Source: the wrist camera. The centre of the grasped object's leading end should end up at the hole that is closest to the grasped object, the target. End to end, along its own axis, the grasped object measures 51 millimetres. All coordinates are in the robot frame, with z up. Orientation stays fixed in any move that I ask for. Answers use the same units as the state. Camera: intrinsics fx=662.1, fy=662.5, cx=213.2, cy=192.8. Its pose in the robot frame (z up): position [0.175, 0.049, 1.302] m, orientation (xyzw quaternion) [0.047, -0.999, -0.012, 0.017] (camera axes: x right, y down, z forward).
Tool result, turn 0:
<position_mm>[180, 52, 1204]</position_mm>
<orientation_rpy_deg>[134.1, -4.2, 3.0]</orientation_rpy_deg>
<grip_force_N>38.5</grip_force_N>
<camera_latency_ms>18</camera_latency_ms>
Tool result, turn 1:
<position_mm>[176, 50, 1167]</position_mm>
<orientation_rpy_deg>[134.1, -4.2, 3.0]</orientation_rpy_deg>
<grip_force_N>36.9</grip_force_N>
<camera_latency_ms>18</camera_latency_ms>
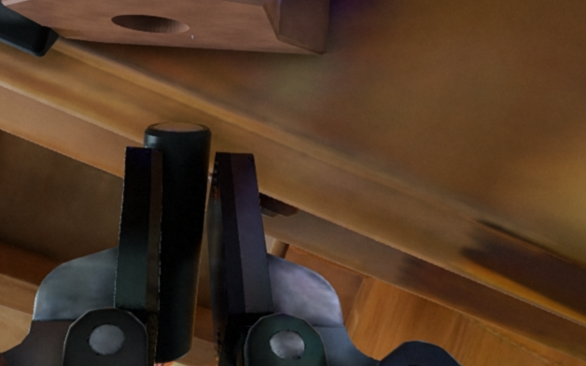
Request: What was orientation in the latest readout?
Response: [134.1, -4.2, 3.0]
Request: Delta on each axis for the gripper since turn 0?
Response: [-4, -2, -37]
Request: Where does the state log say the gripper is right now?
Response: [176, 50, 1167]
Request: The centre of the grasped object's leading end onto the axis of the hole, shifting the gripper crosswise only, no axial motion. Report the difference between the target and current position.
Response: [6, 0, 2]
